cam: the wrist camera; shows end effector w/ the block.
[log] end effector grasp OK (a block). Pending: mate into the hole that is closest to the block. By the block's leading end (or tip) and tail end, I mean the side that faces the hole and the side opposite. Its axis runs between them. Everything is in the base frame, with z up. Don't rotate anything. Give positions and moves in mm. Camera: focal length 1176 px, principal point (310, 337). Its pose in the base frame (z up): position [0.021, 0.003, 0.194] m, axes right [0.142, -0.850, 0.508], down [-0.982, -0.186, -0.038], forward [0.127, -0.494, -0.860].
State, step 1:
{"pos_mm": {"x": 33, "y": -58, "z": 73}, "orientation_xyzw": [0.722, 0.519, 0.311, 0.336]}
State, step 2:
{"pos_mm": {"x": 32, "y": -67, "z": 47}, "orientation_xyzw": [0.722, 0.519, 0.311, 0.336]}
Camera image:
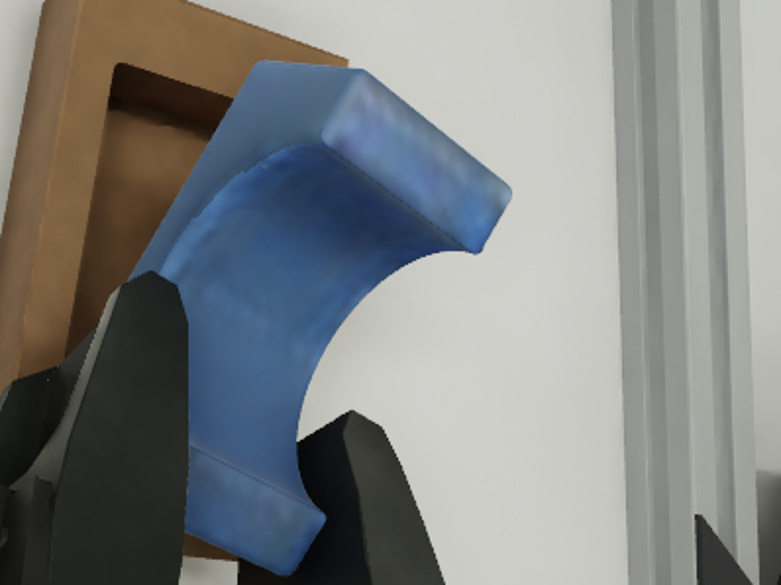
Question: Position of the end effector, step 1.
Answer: {"x": 33, "y": -58, "z": 73}
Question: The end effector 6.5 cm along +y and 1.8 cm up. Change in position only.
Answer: {"x": 0, "y": 65, "z": 18}
